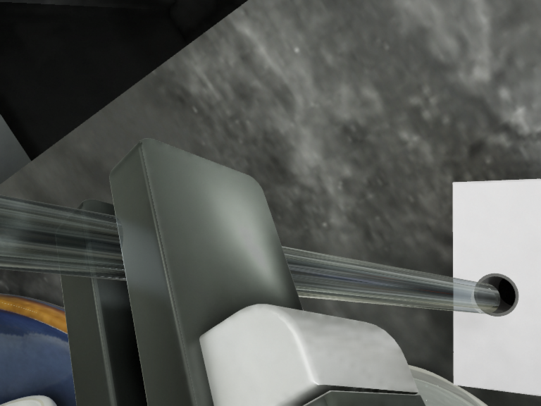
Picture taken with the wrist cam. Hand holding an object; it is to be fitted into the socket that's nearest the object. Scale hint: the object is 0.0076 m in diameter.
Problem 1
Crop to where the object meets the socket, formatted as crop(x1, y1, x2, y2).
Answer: crop(430, 240, 530, 340)
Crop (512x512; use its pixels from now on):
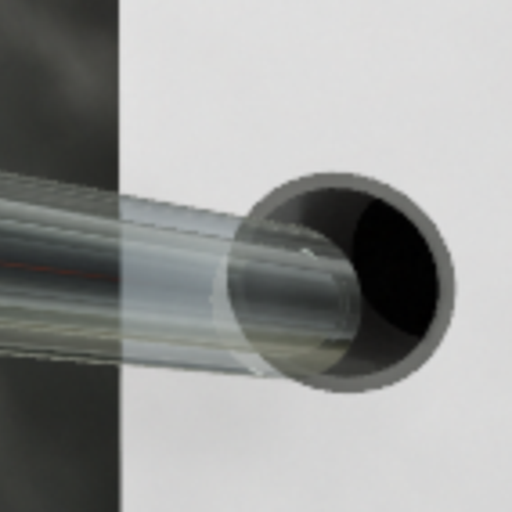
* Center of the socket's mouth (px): (339, 282)
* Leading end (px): (286, 302)
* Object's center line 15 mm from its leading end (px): (154, 284)
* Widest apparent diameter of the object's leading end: 157 px
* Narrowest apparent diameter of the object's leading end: 149 px
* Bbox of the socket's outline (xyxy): [243, 187, 438, 377]
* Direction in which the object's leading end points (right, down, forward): [0.66, 0.17, 0.73]

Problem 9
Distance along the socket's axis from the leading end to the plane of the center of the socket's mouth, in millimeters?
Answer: Can't tell exactly from nearly end-on: about 8 to 26 mm. A look from the side would help.
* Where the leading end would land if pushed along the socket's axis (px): (339, 288)
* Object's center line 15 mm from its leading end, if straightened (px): (212, 321)
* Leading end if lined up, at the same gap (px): (287, 295)

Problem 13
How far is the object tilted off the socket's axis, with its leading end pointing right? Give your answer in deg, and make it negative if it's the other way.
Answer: 10.1

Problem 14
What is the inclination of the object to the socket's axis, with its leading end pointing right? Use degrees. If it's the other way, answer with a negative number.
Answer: 10.1

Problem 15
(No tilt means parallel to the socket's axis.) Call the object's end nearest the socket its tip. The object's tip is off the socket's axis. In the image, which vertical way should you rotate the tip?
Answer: Up

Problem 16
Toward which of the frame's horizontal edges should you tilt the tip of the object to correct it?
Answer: Toward the top edge
